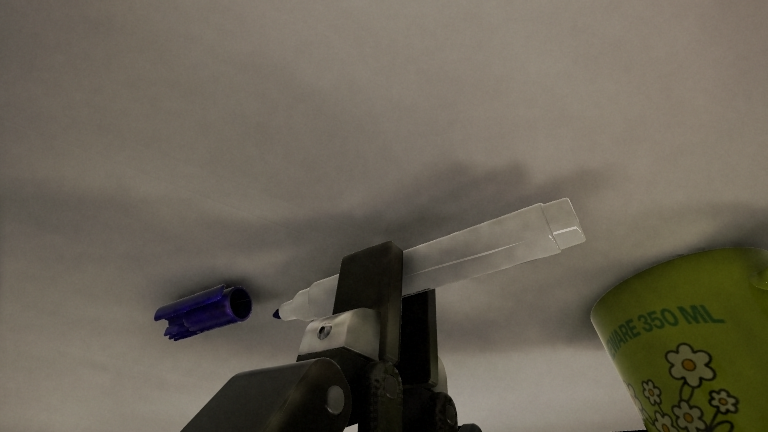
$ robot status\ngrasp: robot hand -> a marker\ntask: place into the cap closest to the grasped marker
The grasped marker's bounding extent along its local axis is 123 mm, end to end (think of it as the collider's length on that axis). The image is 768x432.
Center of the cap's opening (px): (240, 303)
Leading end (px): (273, 315)
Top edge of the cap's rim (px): (237, 288)
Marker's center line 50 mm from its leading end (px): (364, 286)
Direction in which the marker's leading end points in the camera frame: [-0.81, 0.35, 0.47]
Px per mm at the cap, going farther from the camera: 1.6
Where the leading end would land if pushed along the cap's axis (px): (250, 322)

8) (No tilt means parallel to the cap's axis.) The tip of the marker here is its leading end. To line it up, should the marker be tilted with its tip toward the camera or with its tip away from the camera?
Tilt it 14° with its tip toward the camera.

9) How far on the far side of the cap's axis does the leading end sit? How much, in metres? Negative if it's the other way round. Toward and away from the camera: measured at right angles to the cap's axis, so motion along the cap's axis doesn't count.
0.0033

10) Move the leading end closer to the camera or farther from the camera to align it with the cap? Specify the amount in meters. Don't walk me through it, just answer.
Closer, 0.0033 m
